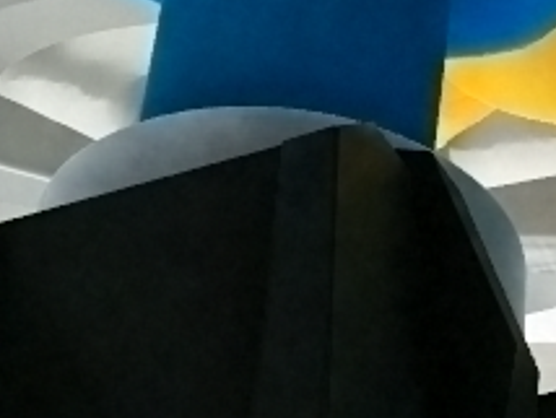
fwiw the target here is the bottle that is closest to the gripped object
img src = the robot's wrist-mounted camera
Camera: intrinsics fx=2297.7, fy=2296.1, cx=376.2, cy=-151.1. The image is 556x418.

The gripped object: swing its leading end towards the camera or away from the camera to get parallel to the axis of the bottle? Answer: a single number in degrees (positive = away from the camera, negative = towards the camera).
-11.4

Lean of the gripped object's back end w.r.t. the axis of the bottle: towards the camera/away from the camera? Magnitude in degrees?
towards, 11.4°

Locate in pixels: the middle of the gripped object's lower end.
[279, 251]

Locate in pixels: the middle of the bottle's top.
[284, 156]

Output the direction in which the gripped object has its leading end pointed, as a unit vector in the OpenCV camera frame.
[0.07, -0.72, 0.69]

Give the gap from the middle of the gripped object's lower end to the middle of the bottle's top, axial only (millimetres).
5 mm

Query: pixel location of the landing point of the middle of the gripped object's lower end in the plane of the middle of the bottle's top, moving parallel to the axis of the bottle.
[292, 157]

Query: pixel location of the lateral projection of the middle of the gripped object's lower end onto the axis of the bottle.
[271, 250]
